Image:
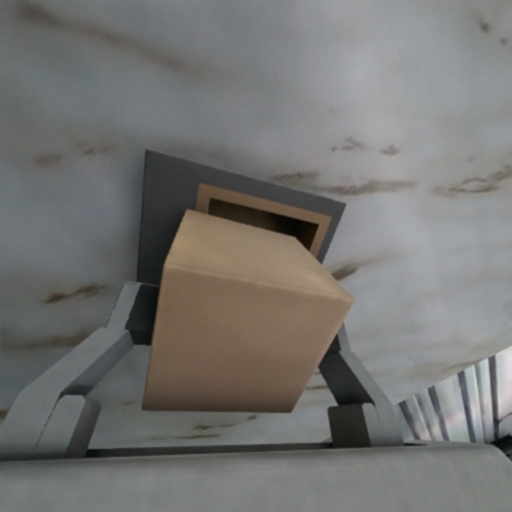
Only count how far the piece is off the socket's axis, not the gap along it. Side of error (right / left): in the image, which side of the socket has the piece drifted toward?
Left
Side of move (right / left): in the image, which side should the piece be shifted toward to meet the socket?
Right
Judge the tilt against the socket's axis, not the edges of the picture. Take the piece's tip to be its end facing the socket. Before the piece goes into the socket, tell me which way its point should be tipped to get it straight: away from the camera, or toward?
Away
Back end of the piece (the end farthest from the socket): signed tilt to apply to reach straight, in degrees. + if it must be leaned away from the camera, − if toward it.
-2°
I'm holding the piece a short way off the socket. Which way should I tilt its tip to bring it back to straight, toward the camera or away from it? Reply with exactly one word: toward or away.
away
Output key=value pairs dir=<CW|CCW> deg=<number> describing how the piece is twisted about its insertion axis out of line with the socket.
dir=CW deg=2
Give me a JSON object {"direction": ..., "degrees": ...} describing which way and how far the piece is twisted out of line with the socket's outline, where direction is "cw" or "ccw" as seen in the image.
{"direction": "cw", "degrees": 2}
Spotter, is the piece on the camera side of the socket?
No
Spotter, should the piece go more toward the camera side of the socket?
Yes
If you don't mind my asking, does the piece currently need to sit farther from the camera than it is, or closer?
closer
